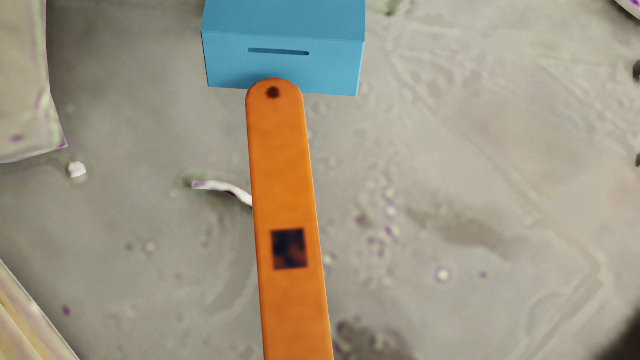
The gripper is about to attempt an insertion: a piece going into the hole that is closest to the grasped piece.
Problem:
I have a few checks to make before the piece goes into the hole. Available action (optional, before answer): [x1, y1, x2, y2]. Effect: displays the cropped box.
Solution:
[210, 0, 450, 240]
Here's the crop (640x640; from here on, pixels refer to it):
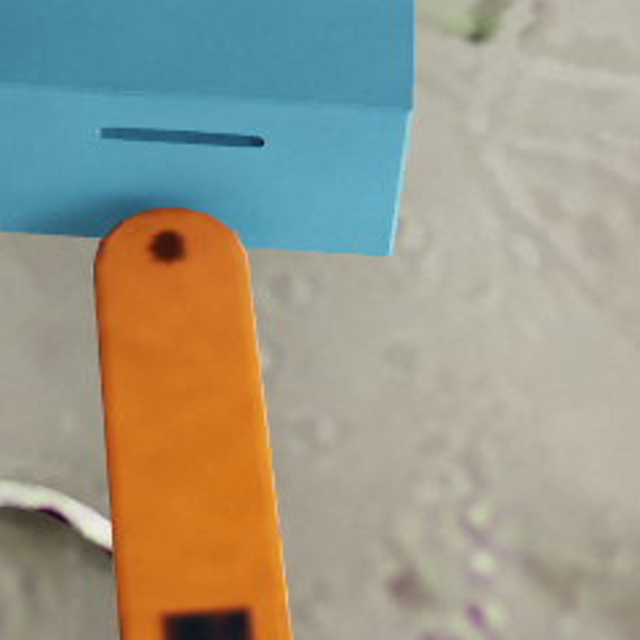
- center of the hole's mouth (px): [181, 137]
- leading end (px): [164, 208]
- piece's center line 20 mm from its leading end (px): [181, 387]
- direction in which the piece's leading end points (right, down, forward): [-0.11, -0.88, 0.46]
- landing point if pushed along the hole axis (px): [165, 197]
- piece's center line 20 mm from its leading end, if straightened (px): [146, 379]

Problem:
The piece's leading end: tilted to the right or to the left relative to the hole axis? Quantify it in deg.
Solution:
9° left

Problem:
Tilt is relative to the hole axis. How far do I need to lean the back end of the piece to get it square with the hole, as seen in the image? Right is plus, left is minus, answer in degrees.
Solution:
-9°

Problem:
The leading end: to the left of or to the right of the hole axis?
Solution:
left

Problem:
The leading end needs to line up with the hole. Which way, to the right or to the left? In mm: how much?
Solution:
0.9 mm right

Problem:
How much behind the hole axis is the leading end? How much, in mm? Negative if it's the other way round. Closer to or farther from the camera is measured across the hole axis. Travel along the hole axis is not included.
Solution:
8.9

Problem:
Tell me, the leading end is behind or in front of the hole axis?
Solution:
behind

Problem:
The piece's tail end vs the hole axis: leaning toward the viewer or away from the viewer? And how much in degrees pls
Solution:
3° away

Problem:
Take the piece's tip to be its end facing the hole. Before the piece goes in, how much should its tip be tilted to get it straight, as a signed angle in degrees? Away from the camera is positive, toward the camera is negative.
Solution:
+3°
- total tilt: 10°
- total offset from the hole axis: 8.9 mm
